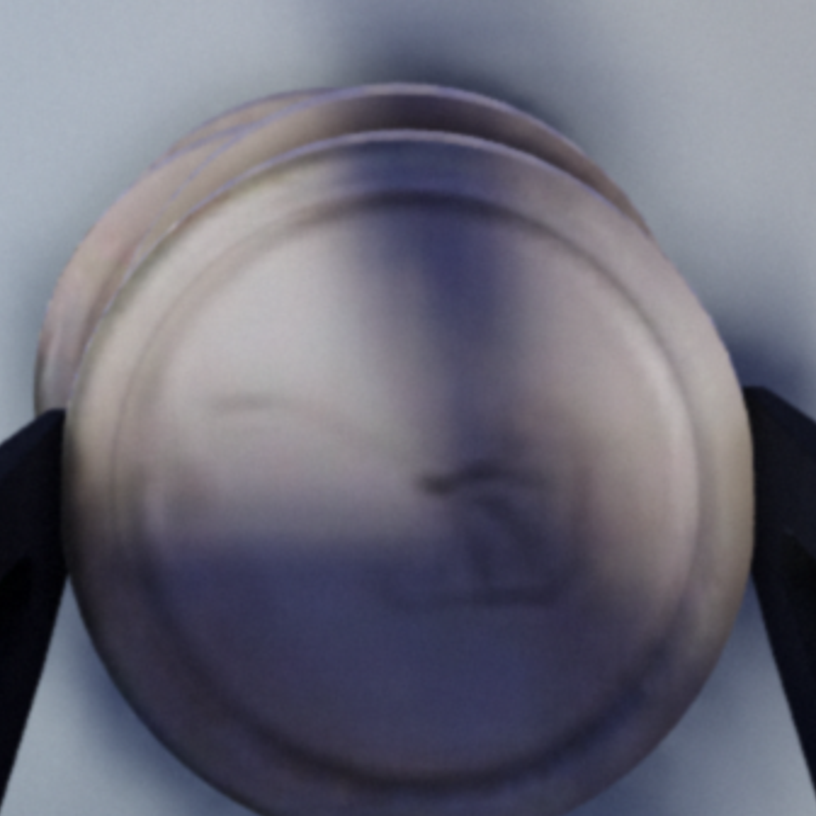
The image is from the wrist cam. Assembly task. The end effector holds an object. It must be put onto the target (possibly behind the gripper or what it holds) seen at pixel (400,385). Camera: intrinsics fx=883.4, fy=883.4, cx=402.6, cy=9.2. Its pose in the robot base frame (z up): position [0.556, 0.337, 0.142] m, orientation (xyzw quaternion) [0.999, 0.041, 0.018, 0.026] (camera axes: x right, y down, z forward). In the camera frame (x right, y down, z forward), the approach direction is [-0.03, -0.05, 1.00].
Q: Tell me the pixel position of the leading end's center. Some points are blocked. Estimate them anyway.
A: (405, 454)

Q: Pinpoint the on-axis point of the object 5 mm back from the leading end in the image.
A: (404, 475)

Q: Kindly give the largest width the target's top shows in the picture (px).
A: 593 px

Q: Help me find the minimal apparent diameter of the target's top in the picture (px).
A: 571 px

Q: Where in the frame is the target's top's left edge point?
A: (101, 408)

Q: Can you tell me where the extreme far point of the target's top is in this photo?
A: (419, 669)

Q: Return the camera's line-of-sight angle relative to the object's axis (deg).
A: 25 degrees

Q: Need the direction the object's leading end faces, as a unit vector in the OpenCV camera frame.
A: [0.02, 0.04, 1.00]

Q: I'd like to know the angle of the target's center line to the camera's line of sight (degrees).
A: 26 degrees

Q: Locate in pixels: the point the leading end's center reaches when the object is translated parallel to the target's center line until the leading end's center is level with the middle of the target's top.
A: (402, 410)

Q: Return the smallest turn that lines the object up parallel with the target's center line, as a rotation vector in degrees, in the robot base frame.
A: [5, 4, 0]

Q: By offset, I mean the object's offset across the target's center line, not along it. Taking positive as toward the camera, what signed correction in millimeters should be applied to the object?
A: +3.5 mm

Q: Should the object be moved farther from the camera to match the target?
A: No

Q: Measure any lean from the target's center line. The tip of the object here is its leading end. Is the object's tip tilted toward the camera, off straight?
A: No.

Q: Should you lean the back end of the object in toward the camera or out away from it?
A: away

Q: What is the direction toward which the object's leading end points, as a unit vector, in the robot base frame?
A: [0.06, -0.08, -0.99]

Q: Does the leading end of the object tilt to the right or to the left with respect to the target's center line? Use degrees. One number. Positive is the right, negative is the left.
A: 3

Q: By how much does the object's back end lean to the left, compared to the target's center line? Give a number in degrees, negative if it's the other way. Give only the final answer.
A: 3

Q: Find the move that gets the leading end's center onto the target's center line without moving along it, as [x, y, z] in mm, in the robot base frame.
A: [-0.6, 3.4, 0.0]

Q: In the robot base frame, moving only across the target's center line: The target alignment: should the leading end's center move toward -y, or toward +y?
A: +y

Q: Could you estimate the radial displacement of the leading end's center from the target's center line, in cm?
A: 0.35 cm
